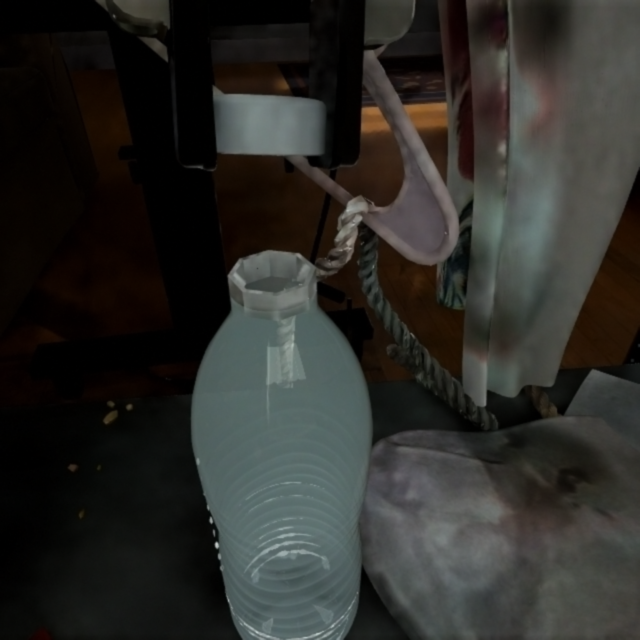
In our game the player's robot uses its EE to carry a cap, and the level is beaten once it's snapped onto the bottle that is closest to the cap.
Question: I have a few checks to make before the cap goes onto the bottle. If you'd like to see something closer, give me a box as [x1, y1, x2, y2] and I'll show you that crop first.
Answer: [110, 90, 380, 360]
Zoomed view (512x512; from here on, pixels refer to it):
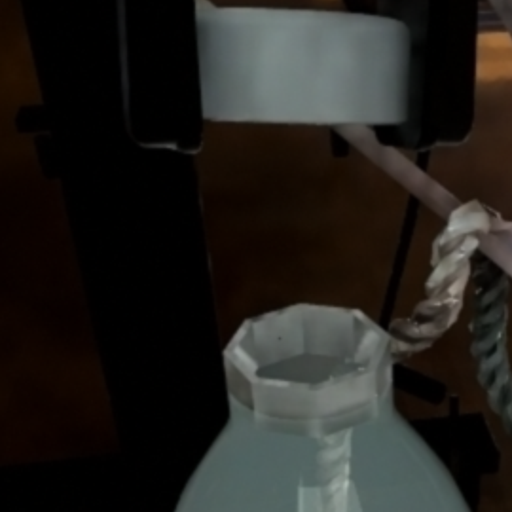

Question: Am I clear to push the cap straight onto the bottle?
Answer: No. Swing the cap's upper end 4.5° to the left and 17.0° nearer to the camera, pivoting on its leading end. Then guide it straight on.

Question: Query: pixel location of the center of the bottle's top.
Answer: x=307, y=343

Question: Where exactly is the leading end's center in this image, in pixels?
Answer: x=291, y=119

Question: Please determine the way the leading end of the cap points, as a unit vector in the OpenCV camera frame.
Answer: [-0.03, 0.94, 0.33]

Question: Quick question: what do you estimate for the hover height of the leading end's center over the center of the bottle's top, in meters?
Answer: 0.033

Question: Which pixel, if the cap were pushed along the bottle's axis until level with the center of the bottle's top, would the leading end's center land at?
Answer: x=309, y=344

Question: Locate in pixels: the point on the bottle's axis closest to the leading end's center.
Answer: x=289, y=119

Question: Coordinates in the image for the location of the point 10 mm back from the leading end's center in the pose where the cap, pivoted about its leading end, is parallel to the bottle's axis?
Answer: x=285, y=37

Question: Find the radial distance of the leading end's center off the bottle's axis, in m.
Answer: 0.000
